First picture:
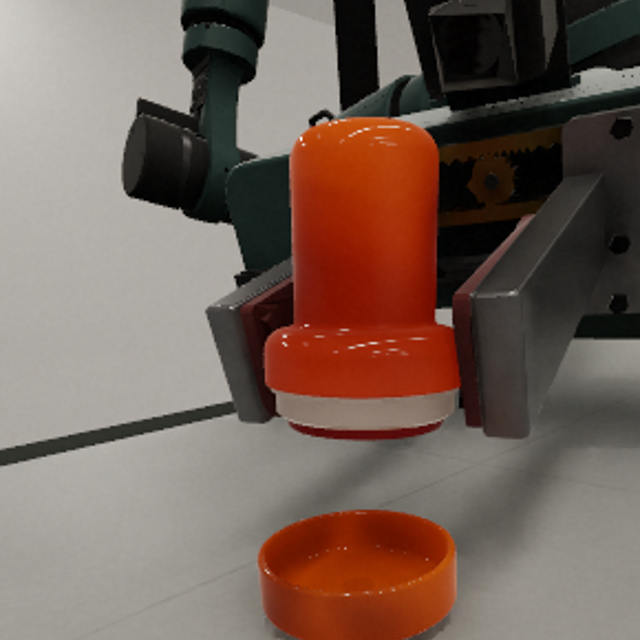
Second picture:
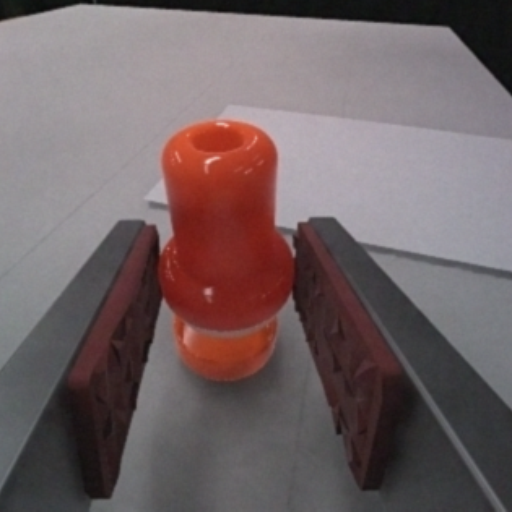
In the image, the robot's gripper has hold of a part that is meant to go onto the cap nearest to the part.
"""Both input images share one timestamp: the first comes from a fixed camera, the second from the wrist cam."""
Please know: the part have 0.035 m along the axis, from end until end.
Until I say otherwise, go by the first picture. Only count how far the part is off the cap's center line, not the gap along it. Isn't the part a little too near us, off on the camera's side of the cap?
No

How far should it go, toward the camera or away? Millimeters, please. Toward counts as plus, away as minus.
+5.2 mm

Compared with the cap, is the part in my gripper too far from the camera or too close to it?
It's too far from the camera.

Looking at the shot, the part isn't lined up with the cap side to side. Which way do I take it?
Left

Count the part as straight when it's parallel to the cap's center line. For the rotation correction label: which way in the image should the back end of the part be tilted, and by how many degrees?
Left, 3°

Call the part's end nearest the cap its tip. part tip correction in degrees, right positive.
3

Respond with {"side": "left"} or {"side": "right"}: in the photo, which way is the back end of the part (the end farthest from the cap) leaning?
{"side": "right"}
